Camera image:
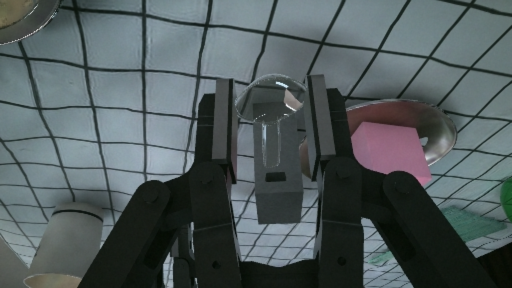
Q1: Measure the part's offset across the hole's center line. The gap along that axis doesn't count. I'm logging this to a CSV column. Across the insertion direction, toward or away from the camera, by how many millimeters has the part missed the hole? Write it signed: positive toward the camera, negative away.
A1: -5.8
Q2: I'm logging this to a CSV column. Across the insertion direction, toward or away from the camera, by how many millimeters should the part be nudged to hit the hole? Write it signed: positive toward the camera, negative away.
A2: 5.8
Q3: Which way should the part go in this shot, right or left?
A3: It should go right.
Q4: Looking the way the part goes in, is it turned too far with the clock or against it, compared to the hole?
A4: Against it
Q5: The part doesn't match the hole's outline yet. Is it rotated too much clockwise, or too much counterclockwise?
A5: It's rotated too much counterclockwise.
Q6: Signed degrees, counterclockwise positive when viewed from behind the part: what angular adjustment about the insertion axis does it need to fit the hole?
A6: -8
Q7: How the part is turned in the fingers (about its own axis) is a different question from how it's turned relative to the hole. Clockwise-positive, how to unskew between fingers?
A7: +8°
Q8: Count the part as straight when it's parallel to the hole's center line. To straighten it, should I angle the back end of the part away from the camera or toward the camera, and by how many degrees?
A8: Away from the camera, 15 degrees
